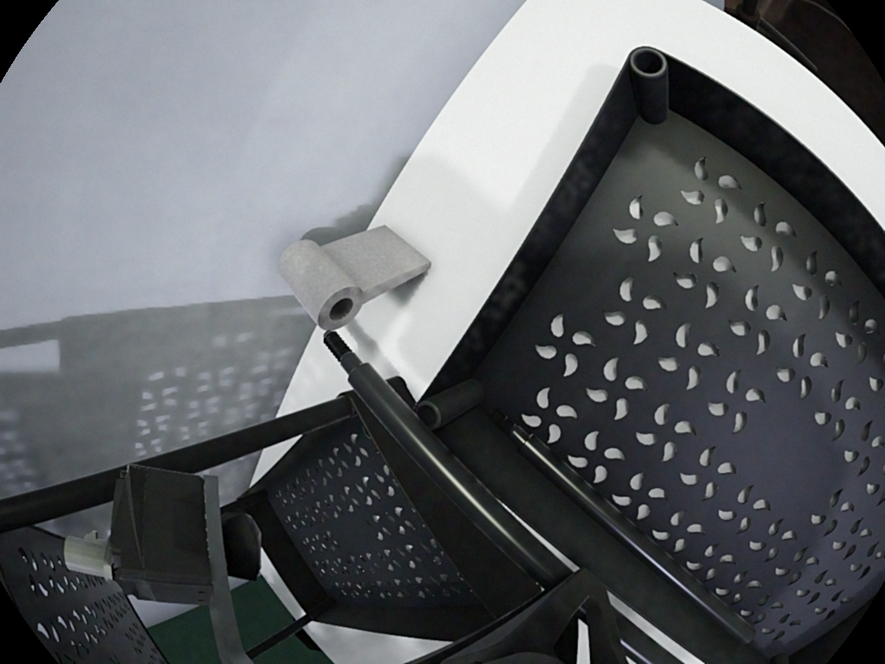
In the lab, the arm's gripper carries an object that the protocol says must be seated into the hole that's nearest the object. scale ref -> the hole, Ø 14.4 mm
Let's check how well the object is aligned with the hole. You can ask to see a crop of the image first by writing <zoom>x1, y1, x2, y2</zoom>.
<zoom>240, 260, 390, 410</zoom>
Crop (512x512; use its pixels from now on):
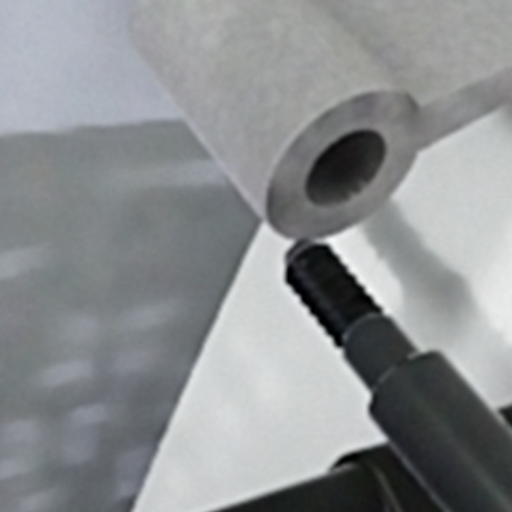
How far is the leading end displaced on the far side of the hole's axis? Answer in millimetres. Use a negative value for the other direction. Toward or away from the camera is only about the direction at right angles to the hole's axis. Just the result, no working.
-10.8
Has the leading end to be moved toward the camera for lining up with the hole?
No
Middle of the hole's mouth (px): (346, 168)
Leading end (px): (299, 252)
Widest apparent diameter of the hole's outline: 98 px
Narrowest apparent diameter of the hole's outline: 56 px
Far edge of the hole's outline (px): (363, 190)
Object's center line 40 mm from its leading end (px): (479, 470)
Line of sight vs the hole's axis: 55 deg
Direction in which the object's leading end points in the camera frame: [-0.67, -0.65, 0.36]
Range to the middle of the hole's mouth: 17.8 cm
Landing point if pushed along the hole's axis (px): (250, 193)
